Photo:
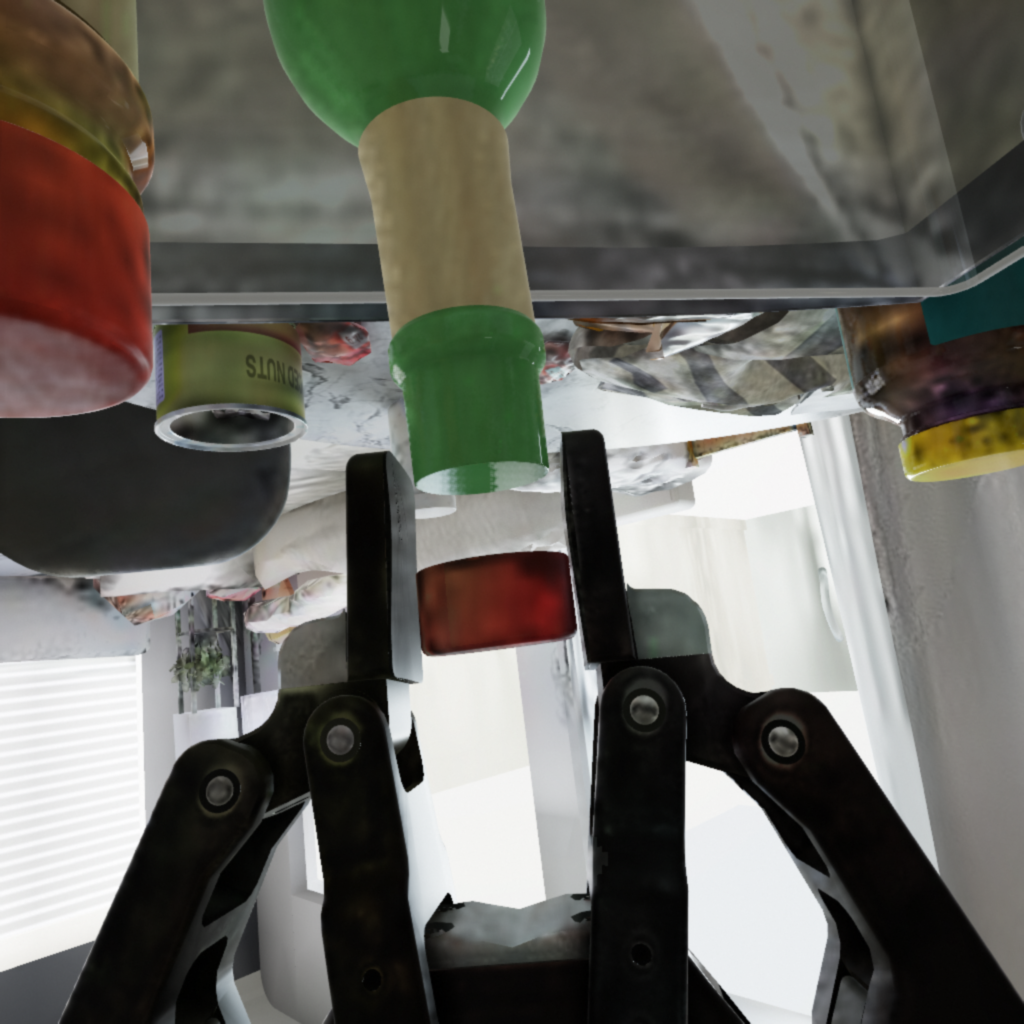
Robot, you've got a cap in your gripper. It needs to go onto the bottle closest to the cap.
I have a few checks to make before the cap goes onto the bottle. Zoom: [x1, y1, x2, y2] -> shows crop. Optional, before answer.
[350, 420, 610, 680]
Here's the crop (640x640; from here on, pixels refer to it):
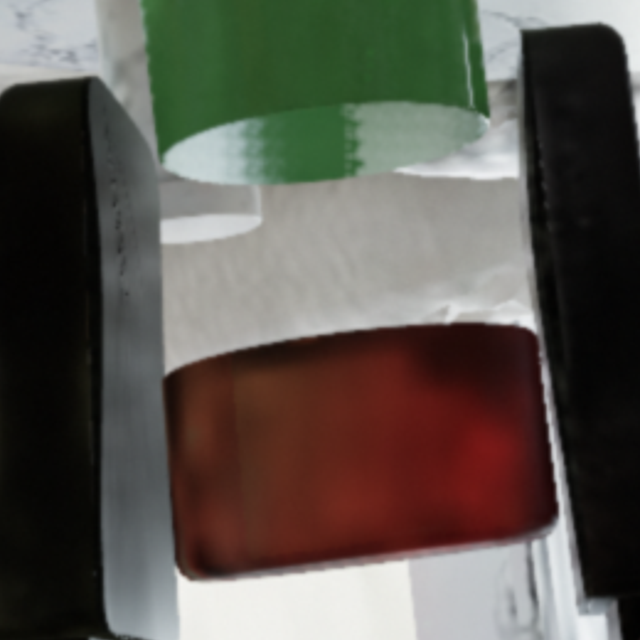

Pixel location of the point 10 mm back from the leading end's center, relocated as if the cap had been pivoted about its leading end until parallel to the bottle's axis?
(367, 514)

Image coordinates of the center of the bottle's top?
(326, 147)

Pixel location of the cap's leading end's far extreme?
(352, 382)

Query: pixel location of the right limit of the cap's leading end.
(537, 335)

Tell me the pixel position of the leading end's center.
(350, 358)

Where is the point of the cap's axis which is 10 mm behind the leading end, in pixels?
(369, 514)

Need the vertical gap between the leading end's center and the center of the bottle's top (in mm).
13 mm

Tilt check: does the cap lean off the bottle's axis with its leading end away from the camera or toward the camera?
Away

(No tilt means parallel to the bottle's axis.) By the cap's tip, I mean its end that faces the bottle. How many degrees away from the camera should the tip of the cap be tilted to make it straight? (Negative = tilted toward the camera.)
-2°

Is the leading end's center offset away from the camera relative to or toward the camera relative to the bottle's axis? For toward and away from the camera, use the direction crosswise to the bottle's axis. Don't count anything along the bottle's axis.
Away

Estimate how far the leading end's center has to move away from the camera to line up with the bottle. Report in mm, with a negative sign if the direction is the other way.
-4

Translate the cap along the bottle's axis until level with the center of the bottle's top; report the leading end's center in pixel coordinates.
(327, 160)

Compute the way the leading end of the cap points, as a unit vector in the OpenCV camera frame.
[-0.12, -0.97, 0.21]
